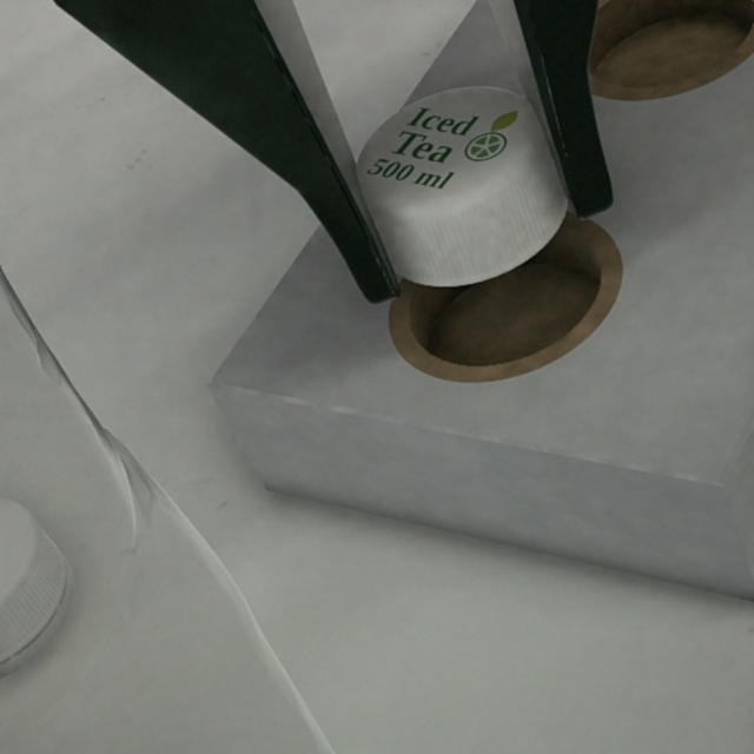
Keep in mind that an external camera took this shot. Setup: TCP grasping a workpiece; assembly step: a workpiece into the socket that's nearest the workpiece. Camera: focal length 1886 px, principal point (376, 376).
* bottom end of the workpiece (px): (473, 219)
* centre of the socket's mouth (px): (503, 292)
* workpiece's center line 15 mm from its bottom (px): (445, 146)
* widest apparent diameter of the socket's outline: 201 px
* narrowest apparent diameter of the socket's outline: 131 px
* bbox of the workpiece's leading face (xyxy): [381, 155, 568, 287]
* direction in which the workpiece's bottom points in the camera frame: [0.32, 0.68, 0.66]
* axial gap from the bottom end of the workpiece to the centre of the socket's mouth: 9.6 mm
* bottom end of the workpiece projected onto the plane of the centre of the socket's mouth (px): (490, 262)
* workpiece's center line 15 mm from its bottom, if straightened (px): (444, 147)
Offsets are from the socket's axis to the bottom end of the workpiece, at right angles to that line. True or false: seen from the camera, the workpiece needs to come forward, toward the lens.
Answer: True
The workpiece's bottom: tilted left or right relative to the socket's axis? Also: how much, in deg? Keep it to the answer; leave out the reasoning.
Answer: left, 1°
